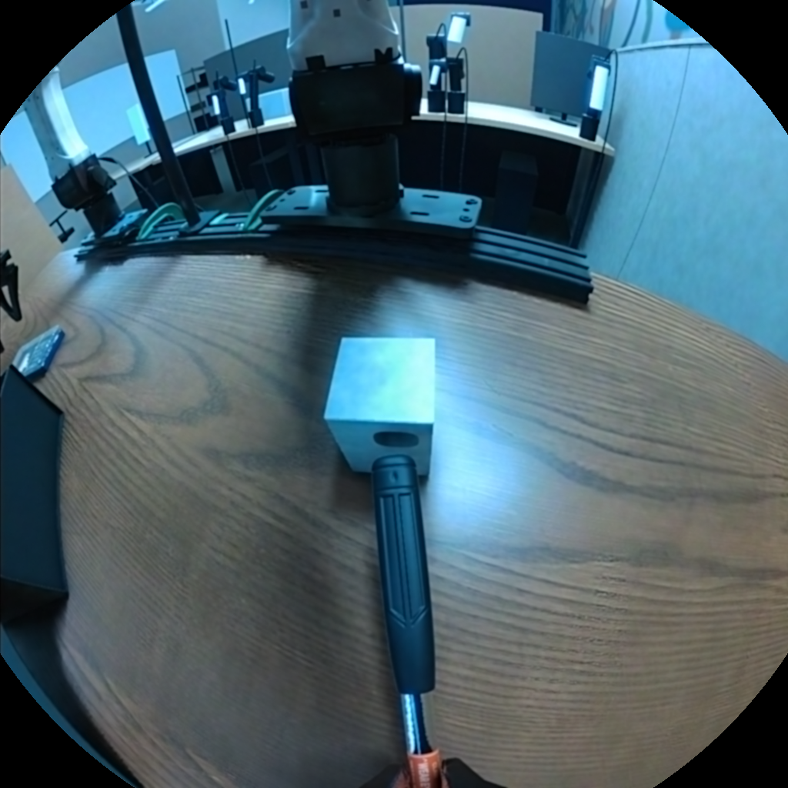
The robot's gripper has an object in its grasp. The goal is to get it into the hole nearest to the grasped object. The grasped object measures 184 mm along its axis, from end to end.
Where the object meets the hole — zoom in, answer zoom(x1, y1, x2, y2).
zoom(250, 330, 510, 590)
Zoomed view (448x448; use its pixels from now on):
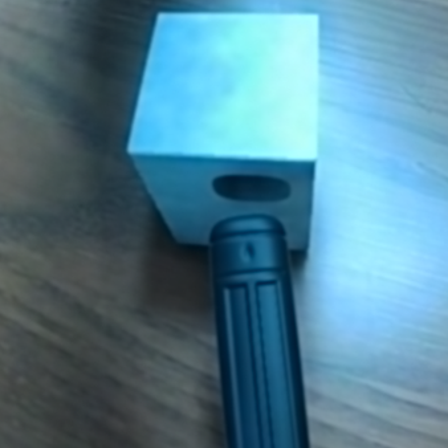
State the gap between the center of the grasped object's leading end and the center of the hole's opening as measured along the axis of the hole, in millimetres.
12.2
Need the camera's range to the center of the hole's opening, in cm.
13.2 cm
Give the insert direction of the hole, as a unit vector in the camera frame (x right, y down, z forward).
[0.08, -0.84, 0.54]
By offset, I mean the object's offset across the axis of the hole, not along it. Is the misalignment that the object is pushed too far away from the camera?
No
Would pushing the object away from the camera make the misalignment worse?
No
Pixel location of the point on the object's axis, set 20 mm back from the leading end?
(255, 312)
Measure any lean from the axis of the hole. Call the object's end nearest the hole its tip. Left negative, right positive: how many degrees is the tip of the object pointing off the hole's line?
-10°
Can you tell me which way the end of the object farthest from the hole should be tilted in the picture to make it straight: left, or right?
Left
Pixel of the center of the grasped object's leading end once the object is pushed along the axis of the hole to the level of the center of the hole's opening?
(250, 167)
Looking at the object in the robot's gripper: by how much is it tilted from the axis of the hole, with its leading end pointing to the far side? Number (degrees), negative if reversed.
1
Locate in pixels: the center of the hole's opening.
(251, 188)
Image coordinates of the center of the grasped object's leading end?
(246, 218)
